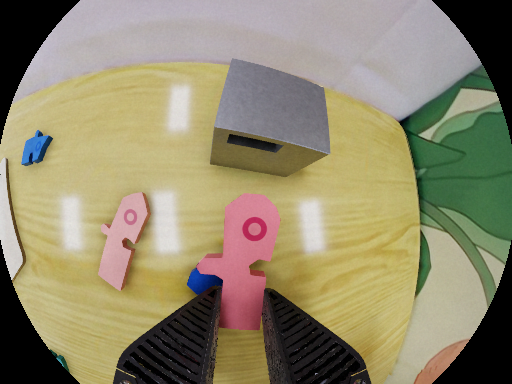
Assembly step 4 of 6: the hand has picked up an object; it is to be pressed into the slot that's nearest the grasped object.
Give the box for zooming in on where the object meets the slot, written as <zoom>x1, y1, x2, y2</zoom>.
<zoom>90, 94, 380, 384</zoom>
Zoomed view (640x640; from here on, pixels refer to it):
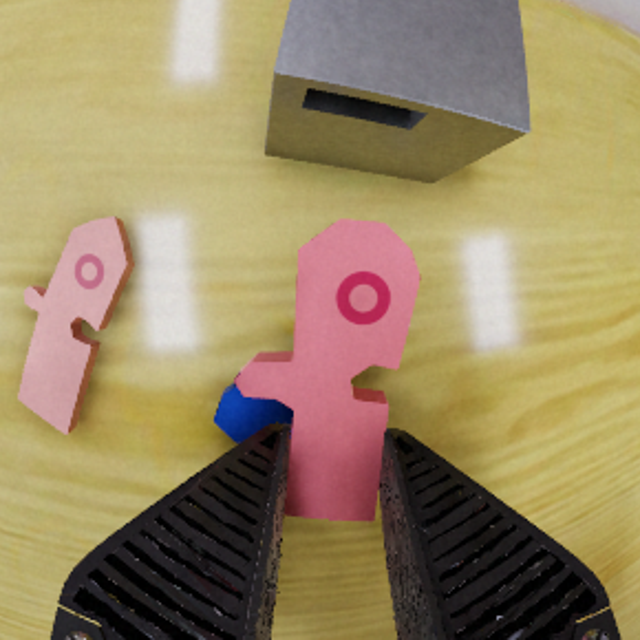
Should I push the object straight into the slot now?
Not yet. Tilt the object's back end 6° toward the camera, pivoting on its leading end. Turn it 10° clockwise, as seen from its back end. Move the object 2.2 mm left and 1.3 mm away from the camera. Then push it straight in.
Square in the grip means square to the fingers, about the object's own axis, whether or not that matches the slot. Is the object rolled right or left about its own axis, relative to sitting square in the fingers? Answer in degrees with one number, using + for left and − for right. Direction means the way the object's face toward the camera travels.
1
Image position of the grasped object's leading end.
(363, 220)
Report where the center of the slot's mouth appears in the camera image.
(363, 109)
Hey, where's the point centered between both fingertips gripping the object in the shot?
(335, 434)
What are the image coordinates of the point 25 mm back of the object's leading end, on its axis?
(347, 347)
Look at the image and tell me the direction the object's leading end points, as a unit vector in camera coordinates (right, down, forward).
[0.12, -0.99, 0.08]
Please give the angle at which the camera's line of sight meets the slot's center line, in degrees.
64
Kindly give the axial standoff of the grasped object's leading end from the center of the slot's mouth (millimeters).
24.0
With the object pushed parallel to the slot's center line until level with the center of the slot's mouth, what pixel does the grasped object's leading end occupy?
(374, 108)
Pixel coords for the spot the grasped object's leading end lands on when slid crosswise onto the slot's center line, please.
(351, 220)
